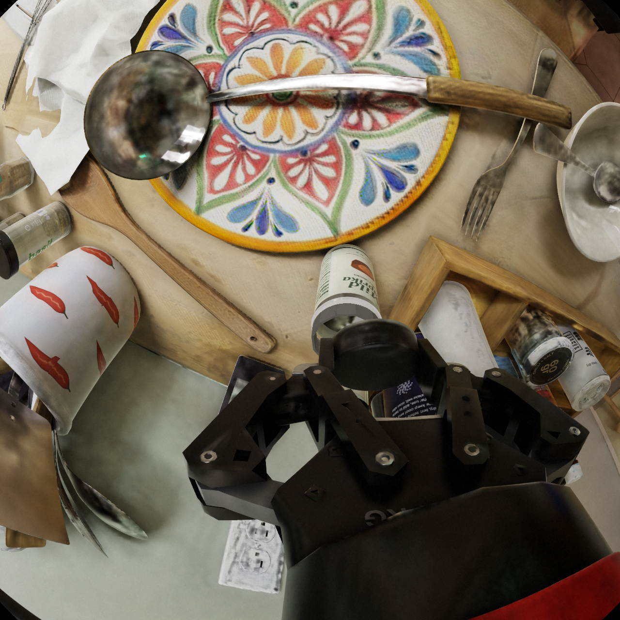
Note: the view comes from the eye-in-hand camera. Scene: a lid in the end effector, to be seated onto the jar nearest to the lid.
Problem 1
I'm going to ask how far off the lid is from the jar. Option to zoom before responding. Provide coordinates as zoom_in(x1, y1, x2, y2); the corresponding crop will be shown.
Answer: zoom_in(290, 210, 490, 410)
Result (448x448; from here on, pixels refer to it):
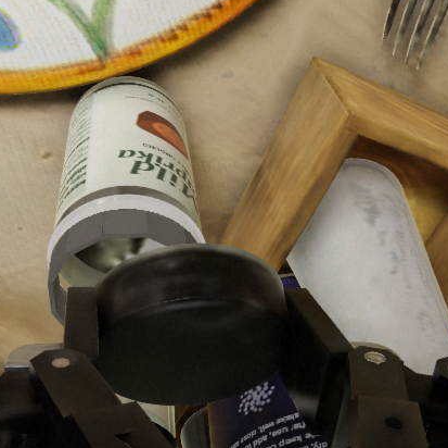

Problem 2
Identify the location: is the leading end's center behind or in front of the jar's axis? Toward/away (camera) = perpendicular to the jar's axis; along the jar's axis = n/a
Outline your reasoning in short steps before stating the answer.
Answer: Leading end at x=186, y=307, jar at x=127, y=297
Gap along the axis ≈ 12.5 mm
Pushed straight on, it lands at x=183, y=276
Its miss has a component of 17.6 px toward the viewer
Scale that way ≈ 2.73 px/mm
Offset = 17.6 / 2.73 = 6.4 mm
=> in front

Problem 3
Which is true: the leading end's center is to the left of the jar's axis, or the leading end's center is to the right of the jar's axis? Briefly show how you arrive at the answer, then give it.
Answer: Leading end at x=186, y=307, jar at x=127, y=297
Gap along the axis ≈ 12.5 mm
Pushed straight on, it lands at x=183, y=276
Its miss has a component of 56.7 px to the right
Scale that way ≈ 3.6 px/mm
Offset = 56.7 / 3.6 = 15.8 mm
=> right

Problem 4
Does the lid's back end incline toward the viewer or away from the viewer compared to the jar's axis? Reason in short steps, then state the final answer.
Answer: If it were straight, the lid would be seen about 43° from end-on
It's seen about 55° from end-on
Its back end leans 55 - 43 = 12° away from the viewer, so its leading end points toward the viewer
=> away

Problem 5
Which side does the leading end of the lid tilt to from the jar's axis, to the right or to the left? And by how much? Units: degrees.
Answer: left, 1°
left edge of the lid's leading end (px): x=87, y=314
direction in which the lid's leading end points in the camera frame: [0.04, -0.73, 0.68]
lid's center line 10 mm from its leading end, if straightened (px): x=188, y=334
